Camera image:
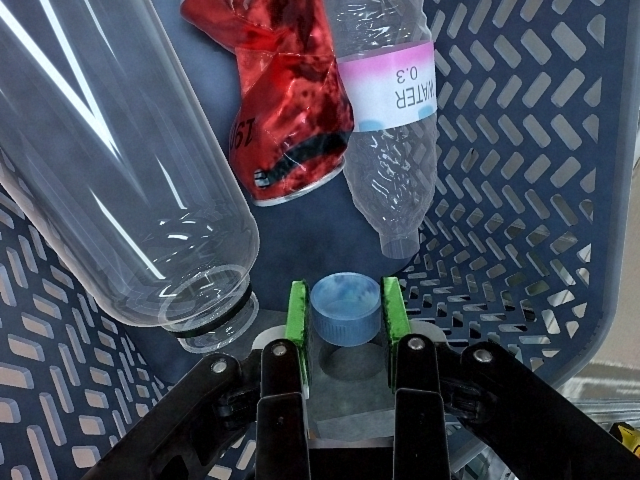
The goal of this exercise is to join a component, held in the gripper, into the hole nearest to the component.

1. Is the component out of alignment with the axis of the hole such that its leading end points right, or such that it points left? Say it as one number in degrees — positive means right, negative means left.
-7.7
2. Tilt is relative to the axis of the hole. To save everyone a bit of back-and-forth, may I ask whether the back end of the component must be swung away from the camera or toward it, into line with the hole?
Away
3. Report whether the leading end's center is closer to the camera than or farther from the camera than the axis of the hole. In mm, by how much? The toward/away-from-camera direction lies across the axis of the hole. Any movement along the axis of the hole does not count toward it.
2 mm closer
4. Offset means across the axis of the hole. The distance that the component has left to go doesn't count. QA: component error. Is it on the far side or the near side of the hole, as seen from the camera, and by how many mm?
Near side, 2 mm
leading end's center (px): [347, 322]
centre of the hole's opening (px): [354, 352]
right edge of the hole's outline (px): [391, 344]
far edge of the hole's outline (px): [349, 328]
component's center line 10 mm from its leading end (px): [346, 305]
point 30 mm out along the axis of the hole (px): [342, 300]
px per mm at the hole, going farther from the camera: 1.5
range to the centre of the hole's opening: 18.3 cm
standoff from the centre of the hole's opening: 20 mm
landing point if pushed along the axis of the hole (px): [355, 356]
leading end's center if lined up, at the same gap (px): [347, 319]
